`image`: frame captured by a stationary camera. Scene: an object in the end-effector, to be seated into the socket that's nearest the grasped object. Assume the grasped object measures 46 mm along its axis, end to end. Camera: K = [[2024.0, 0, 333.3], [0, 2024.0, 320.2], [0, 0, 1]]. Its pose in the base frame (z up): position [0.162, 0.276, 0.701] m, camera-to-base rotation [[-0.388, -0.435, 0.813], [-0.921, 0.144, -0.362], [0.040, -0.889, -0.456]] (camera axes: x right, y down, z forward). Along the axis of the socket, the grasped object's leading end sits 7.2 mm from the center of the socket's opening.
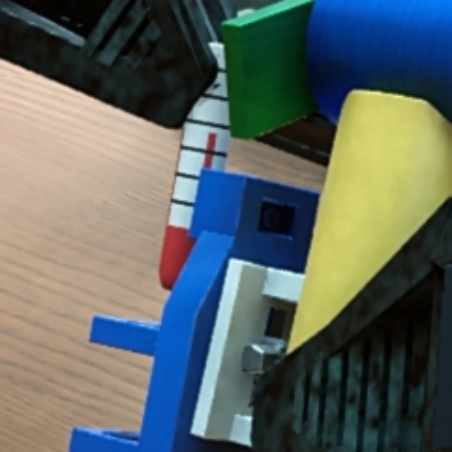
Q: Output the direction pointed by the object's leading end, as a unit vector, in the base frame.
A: [-0.30, 0.28, -0.91]
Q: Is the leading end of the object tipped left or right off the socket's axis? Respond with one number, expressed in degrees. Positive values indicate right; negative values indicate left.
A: 1
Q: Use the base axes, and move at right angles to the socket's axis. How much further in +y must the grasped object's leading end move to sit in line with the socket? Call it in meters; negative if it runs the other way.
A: 0.004
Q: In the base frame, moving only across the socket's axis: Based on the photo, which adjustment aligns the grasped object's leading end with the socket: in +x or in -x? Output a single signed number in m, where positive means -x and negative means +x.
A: 0.002
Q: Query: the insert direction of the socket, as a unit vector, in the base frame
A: [-0.34, 0.32, -0.89]
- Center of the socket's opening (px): [151, 326]
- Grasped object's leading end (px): [179, 291]
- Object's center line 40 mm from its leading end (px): [216, 78]
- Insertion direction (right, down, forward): [-0.20, 0.98, 0.02]
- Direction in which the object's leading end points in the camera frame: [-0.18, 0.98, 0.07]
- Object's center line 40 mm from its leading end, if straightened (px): [221, 80]
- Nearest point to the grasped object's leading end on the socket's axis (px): [158, 287]
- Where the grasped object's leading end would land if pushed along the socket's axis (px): [171, 329]
